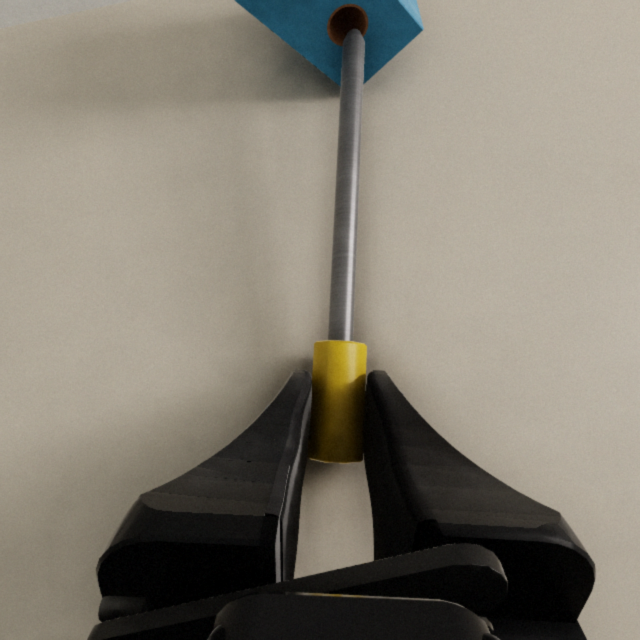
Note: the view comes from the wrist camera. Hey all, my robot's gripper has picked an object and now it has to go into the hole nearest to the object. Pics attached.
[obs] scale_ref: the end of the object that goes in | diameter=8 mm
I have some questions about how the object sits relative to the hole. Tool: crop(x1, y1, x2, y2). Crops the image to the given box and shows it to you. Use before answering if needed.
crop(290, 0, 450, 160)
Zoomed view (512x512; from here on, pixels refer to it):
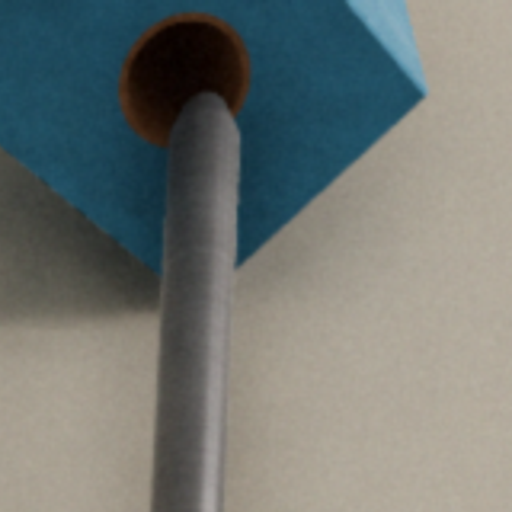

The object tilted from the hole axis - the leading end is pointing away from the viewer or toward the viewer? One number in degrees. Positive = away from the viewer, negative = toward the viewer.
-6

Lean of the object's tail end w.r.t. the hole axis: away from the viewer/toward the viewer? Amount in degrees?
away, 6°

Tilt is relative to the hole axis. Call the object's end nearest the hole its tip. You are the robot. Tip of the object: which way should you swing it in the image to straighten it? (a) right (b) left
b

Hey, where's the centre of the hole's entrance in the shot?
(184, 83)

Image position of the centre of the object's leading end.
(205, 110)

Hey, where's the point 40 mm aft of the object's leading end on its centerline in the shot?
(191, 423)

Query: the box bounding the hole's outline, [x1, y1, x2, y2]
[126, 20, 242, 141]

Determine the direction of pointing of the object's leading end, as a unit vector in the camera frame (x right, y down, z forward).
[0.05, -0.98, 0.19]

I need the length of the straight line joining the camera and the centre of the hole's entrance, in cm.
18.2 cm

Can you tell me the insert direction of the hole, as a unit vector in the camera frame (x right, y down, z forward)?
[-0.09, -0.94, 0.33]

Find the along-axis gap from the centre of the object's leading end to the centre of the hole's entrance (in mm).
4.4 mm

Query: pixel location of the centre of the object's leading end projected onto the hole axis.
(189, 111)
